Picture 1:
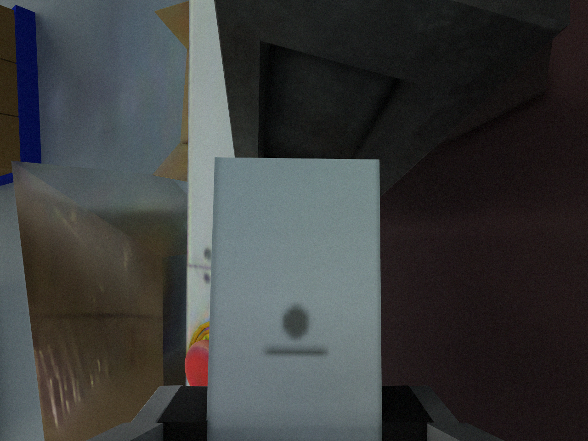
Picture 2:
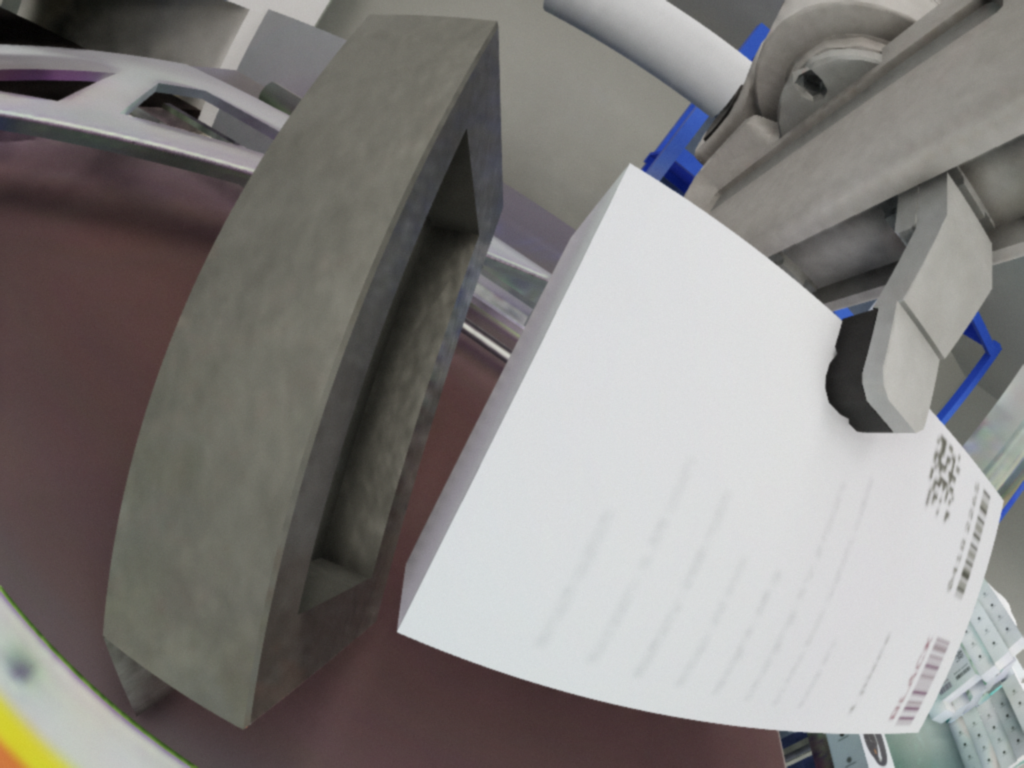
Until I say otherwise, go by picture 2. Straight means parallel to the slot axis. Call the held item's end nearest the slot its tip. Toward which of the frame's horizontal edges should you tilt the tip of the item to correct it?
Toward the bottom edge
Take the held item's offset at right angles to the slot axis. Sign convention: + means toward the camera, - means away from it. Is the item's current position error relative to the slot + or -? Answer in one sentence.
The error is +.
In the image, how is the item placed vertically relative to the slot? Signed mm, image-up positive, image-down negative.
+2.1 mm
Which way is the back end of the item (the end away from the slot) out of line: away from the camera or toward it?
Away from the camera
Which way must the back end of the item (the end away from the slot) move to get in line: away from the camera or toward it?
Toward it
